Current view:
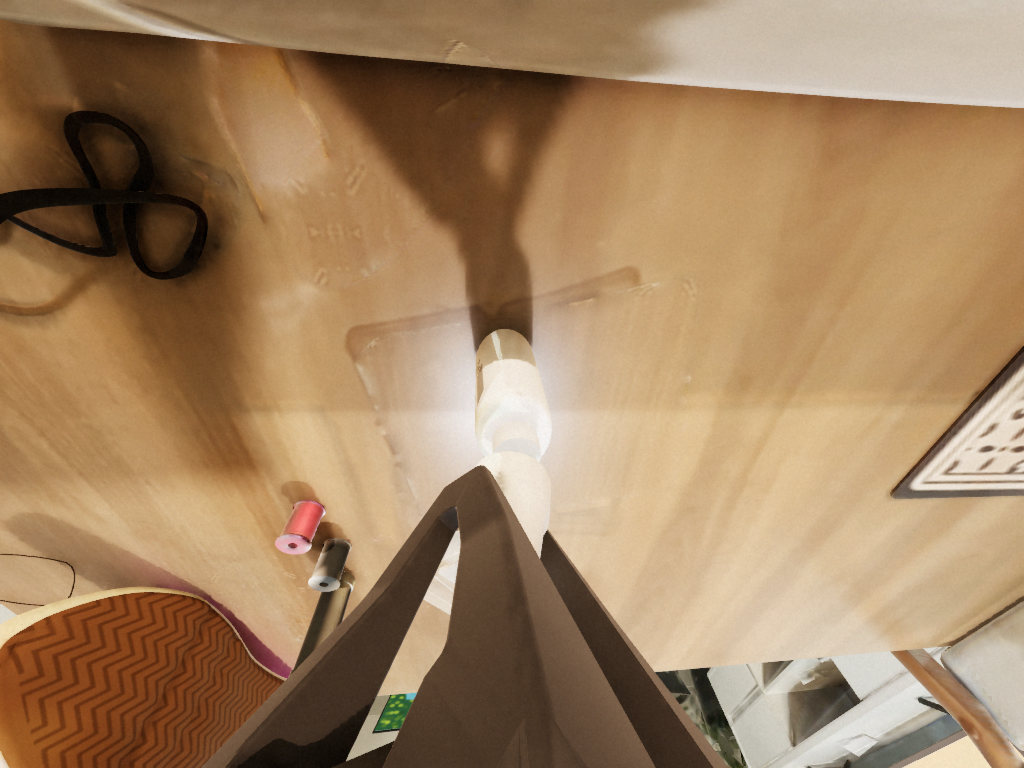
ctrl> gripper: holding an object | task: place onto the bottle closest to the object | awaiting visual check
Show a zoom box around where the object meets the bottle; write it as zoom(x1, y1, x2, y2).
zoom(460, 420, 590, 550)
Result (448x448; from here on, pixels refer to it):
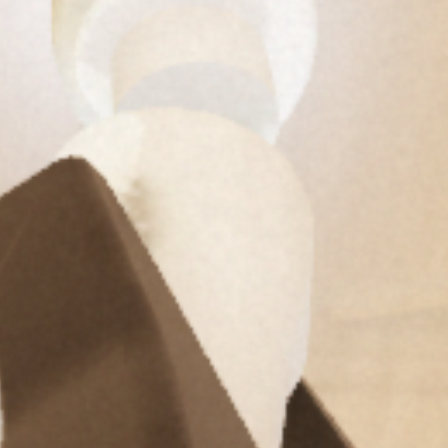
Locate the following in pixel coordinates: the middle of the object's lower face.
x=176, y=212
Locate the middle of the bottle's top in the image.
x=196, y=125
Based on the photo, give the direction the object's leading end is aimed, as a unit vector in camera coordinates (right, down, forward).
[0.10, -0.48, 0.87]
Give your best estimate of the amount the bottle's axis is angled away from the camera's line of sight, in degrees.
44
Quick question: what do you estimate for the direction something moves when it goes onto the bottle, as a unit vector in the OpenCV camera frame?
[-0.08, -0.54, 0.84]
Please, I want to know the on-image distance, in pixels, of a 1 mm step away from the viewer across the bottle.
7.8
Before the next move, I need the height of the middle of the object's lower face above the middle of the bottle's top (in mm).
8.7
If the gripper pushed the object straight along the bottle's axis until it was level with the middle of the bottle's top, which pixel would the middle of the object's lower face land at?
x=169, y=141
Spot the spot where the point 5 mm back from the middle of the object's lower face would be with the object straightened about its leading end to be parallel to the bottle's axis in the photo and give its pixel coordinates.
x=181, y=257
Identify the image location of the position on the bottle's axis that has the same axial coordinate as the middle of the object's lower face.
x=206, y=196
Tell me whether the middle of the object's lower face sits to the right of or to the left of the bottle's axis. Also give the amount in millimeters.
2.7 mm left
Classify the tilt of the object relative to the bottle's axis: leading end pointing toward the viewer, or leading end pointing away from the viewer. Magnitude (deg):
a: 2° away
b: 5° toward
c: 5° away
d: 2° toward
c
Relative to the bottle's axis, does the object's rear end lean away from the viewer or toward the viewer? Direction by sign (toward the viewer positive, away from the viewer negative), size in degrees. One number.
+5
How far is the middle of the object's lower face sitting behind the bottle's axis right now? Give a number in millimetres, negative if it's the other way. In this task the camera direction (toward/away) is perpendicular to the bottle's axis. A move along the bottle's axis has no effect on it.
+1.5
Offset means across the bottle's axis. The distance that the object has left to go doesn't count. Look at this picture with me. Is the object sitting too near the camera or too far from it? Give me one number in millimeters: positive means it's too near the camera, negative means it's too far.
-1.5 mm
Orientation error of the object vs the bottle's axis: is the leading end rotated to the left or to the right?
right
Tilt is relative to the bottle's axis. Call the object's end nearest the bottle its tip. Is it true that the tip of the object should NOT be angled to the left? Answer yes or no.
no
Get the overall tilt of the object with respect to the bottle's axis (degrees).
11
